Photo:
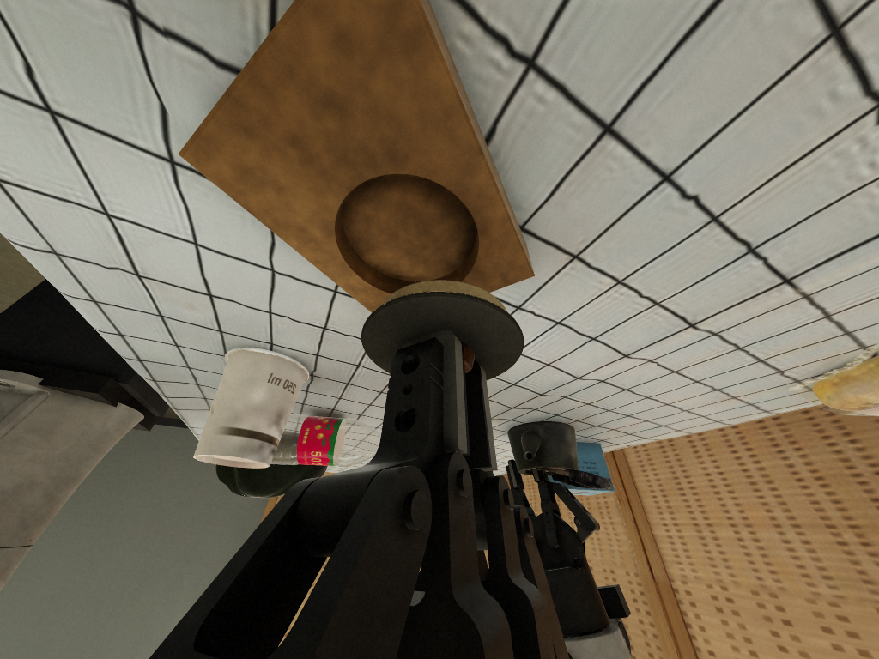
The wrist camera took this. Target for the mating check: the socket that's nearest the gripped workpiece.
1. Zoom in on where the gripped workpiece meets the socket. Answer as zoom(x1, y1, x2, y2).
zoom(260, 130, 650, 520)
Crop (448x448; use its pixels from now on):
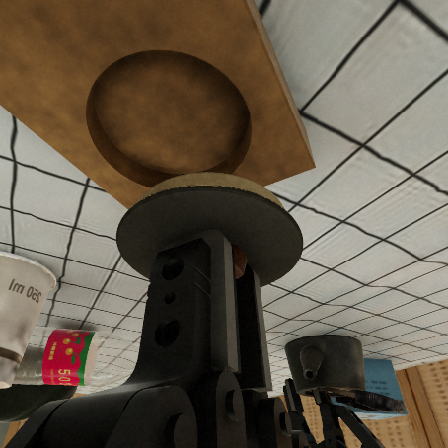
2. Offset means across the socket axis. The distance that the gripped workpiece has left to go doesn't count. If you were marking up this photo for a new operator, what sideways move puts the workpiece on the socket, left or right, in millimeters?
Left, 17.5 mm
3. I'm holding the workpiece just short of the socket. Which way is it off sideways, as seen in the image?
Right.
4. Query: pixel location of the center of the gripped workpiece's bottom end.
(210, 227)
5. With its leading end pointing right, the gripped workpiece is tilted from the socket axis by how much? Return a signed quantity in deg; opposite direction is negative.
+1
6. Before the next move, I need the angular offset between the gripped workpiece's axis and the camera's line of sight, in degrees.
52 degrees
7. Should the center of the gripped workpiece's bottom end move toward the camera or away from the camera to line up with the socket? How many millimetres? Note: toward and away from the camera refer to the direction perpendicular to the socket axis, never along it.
toward, 11.5 mm
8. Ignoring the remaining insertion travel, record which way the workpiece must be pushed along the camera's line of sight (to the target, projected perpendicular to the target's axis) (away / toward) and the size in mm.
Toward, 11.5 mm
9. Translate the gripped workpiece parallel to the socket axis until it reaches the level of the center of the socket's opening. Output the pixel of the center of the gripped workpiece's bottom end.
(212, 163)
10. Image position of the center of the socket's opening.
(170, 136)
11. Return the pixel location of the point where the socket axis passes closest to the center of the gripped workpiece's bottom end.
(159, 201)
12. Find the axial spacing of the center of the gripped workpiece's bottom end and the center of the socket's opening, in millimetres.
32.9 mm
